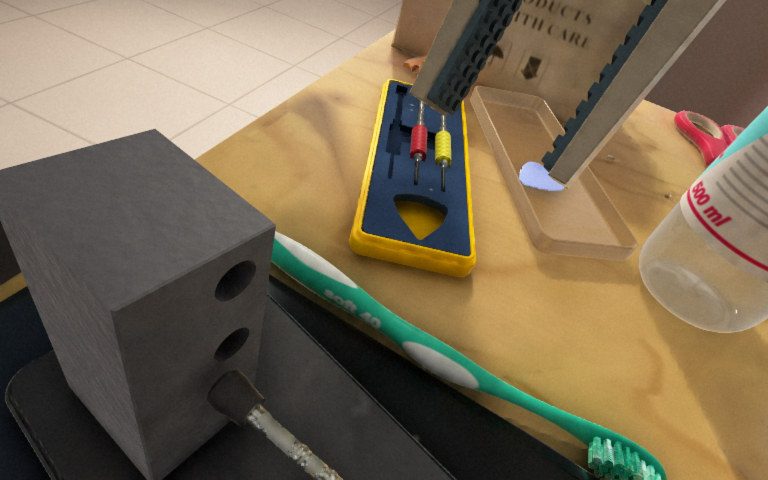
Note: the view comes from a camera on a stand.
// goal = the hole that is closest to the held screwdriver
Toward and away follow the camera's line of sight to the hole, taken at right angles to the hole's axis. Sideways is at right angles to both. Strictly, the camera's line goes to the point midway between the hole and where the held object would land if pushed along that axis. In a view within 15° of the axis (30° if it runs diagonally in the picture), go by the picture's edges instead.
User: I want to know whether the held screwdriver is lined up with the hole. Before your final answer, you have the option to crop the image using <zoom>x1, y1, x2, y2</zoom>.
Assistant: <zoom>110, 240, 350, 480</zoom>
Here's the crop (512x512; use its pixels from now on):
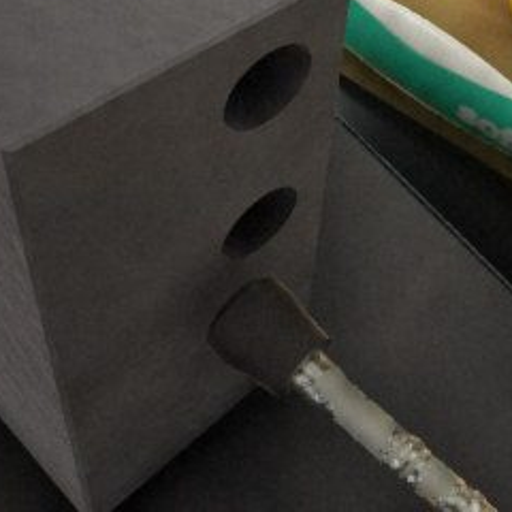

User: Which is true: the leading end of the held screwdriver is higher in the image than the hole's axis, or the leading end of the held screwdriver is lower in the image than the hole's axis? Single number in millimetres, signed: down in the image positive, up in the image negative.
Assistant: 7.6

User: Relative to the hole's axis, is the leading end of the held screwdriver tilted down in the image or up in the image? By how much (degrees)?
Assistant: Down, 3 degrees

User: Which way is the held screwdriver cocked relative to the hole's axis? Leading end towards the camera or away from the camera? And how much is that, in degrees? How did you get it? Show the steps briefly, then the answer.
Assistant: If it were straight, the held screwdriver would be seen about 69° from end-on
It's seen about 75° from end-on
Its tail end leans 75 - 69 = 6° away from the camera, so its leading end points towards the camera
=> Towards, 6 degrees
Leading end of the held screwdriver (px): (235, 306)
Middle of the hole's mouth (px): (260, 223)
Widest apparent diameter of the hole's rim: 99 px
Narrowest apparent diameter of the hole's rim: 37 px
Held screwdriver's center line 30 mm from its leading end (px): (452, 498)
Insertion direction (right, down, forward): [-0.77, -0.56, 0.31]
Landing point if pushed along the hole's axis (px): (207, 278)
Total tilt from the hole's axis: 7 degrees
